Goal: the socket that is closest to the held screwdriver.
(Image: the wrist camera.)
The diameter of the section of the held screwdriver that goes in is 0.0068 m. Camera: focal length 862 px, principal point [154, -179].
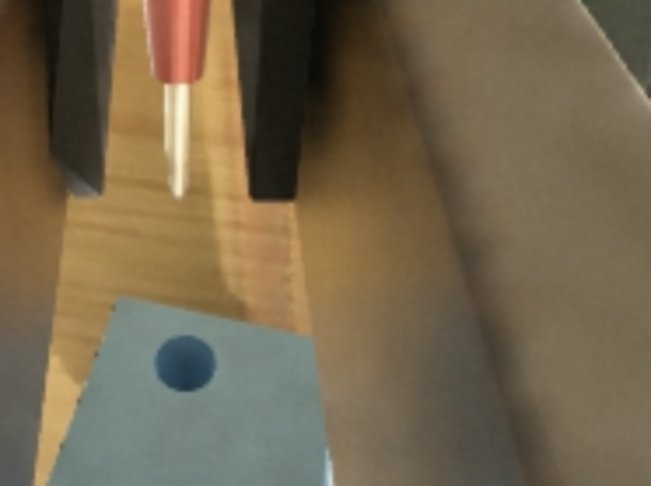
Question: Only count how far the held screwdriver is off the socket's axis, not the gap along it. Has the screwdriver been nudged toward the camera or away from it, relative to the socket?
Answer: Toward it
